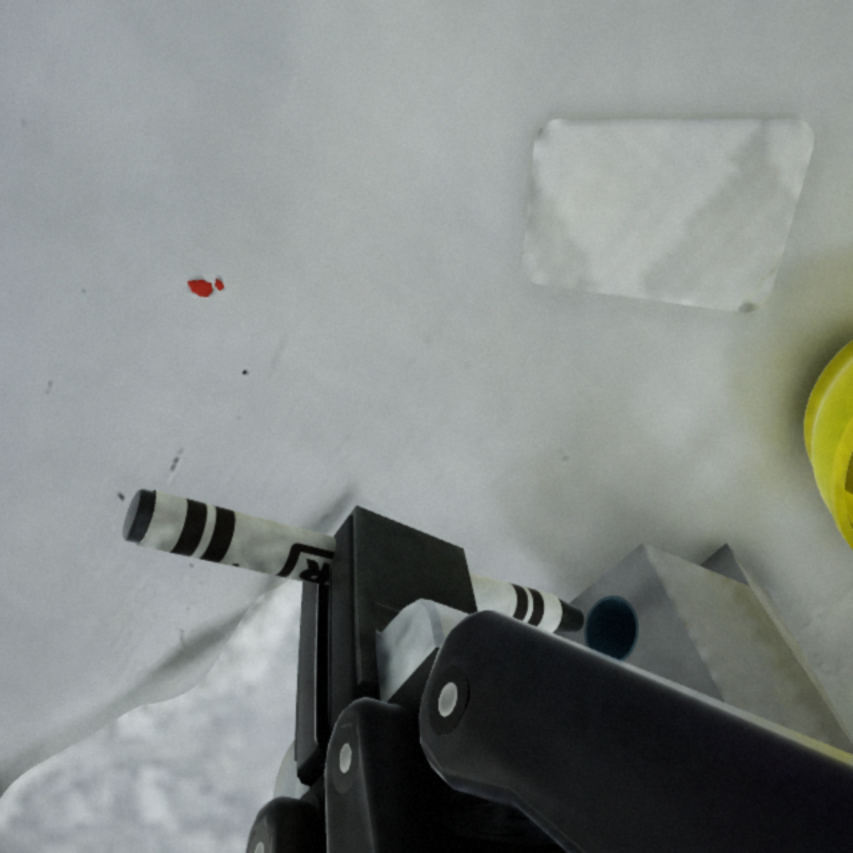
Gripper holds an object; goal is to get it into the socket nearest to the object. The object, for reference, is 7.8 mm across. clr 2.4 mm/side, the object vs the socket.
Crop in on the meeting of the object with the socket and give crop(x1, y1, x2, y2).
crop(440, 510, 690, 760)
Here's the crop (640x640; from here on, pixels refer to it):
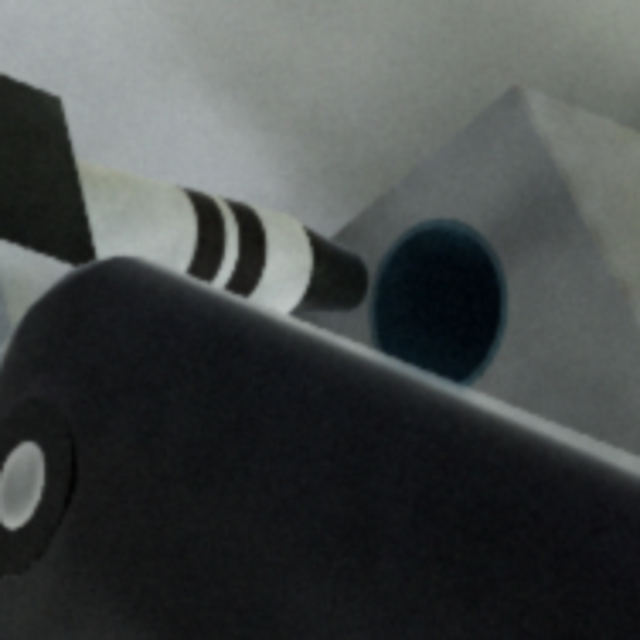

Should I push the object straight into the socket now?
No. Shift the object 3.4 mm towards the camera. Then push it straight in.
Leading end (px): [352, 283]
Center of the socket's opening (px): [435, 306]
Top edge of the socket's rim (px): [453, 227]
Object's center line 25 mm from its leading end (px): [113, 226]
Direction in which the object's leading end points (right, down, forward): [0.80, 0.31, 0.51]
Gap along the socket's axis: 6.1 mm
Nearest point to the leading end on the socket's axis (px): [384, 291]
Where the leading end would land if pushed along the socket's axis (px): [403, 298]
